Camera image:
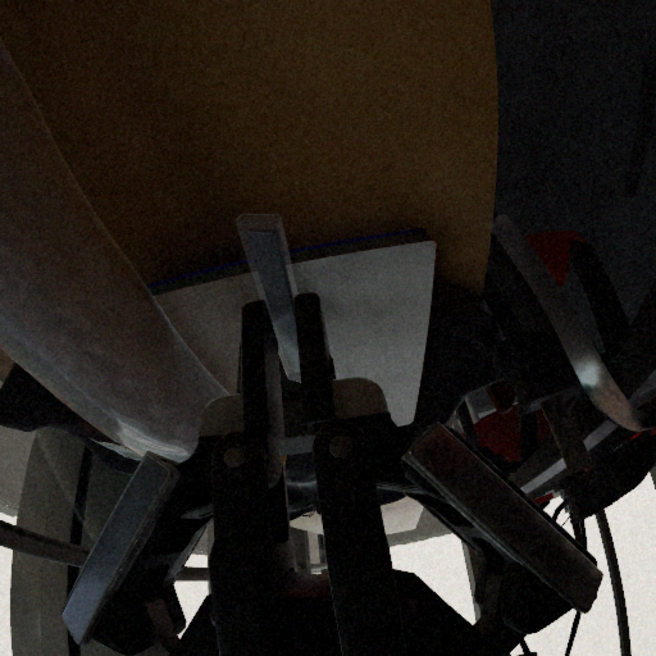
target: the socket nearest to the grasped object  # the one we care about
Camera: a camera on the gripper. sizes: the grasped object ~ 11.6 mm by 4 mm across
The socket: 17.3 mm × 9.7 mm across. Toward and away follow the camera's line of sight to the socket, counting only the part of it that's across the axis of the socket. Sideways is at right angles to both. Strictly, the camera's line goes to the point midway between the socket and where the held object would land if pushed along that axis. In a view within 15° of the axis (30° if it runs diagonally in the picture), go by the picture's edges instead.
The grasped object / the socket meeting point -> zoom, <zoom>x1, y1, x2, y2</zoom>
<zoom>220, 310, 360, 450</zoom>
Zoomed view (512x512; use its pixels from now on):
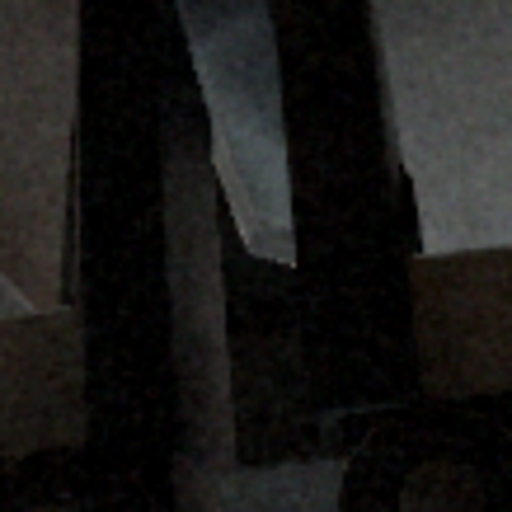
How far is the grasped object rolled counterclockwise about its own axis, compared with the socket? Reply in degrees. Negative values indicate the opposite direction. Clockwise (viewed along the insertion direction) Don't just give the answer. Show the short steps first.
Across its leading end, its midline runs from (252, 240) to (353, 267)
Matched to the socket, that would run from (248, 260) to (357, 246)
So it's rolled about 25° clockwise
So: -25
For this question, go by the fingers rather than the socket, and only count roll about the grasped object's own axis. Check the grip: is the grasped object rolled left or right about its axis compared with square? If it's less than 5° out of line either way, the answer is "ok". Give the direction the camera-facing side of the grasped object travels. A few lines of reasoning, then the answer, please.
Across its leading end, its midline runs from (252, 240) to (353, 267)
Square in the fingers, that would run from (248, 261) to (357, 245)
So it's rolled about 26° left
So: Left
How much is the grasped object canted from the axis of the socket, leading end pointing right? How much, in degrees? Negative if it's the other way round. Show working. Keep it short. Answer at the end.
Leading end at (302, 253)
30 mm back along its center line: (245, 61)
If it were straight, that would be at (217, 74)
The difference has a component of 30.8 px right
At about 11.68 px/mm, that's 30.8 / 11.68 = 2.6 mm
Its rear end leans asin(2.6 / 30) = 5° that way, so its leading end points left
So: -5
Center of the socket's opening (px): (259, 292)
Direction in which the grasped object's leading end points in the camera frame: [0.10, 0.67, 0.74]
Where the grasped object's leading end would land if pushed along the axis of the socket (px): (316, 282)
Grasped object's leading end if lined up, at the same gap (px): (243, 263)
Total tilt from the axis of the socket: 5°
